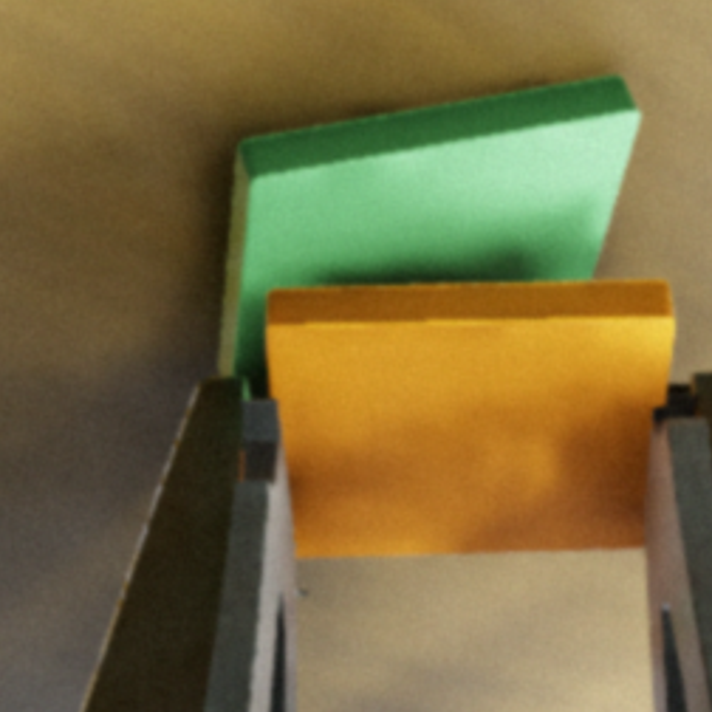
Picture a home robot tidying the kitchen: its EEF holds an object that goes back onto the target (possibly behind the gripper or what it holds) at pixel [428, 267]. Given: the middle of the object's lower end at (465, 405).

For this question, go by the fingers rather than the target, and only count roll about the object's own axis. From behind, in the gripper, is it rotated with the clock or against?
with
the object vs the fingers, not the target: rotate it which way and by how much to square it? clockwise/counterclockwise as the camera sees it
counterclockwise, 1.5°
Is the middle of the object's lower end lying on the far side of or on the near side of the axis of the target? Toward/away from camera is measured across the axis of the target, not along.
far side
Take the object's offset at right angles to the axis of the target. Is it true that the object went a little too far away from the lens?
Yes
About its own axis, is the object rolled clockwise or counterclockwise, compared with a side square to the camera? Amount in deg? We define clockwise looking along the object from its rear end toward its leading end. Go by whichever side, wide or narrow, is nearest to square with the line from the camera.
clockwise, 2.9°
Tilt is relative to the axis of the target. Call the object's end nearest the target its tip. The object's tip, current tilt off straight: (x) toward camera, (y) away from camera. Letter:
y
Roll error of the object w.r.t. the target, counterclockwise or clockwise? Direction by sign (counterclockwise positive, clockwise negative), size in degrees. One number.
+5.9
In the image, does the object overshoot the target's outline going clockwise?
No.
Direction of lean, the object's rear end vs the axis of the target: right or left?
left
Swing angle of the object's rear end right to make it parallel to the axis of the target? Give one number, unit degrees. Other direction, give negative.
+14.2
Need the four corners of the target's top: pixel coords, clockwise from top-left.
(250, 181), (646, 110), (575, 340), (228, 412)
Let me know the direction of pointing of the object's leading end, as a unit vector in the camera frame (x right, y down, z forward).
[-0.02, -0.70, 0.72]
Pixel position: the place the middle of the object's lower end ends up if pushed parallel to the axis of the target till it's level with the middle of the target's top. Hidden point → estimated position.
(438, 334)
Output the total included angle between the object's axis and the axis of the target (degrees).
17.4°
